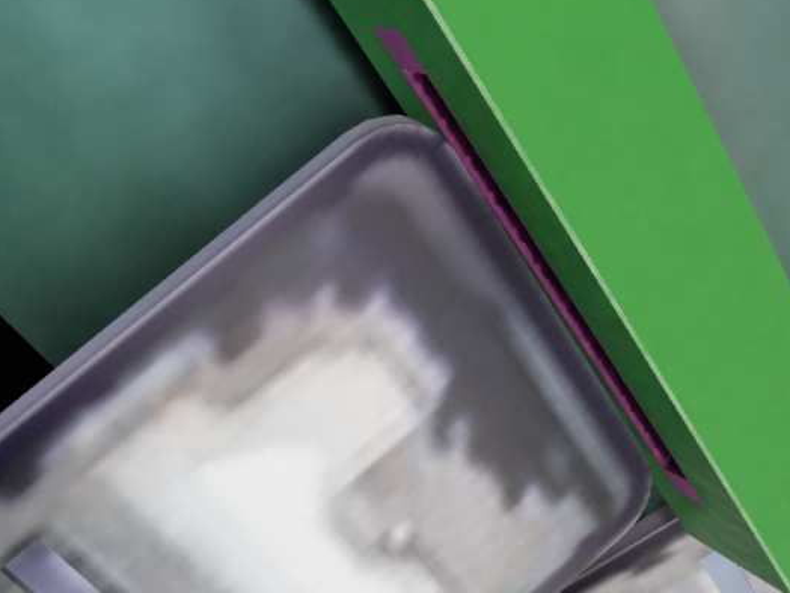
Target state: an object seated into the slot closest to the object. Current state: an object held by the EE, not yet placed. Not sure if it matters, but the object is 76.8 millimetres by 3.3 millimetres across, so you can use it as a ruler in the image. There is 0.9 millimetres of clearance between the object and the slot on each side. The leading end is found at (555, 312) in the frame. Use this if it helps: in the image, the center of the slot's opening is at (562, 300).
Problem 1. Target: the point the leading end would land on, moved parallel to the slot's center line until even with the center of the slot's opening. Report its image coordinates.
(565, 302)
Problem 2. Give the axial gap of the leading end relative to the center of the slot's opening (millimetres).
2.1
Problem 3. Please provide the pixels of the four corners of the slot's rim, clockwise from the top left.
(402, 70), (426, 74), (689, 482), (663, 468)
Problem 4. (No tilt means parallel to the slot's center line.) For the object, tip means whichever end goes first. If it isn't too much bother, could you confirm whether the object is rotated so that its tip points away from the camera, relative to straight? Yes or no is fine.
No
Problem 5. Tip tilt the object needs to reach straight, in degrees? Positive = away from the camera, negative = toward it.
+5°
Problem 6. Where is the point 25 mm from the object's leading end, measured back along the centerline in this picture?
(410, 436)
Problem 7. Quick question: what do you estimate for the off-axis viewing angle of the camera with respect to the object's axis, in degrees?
78
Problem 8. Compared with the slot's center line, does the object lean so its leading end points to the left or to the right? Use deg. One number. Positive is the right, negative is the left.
6
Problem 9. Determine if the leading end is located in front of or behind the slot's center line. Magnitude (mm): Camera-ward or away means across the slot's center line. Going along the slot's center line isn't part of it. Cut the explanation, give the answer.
0.2 mm in front
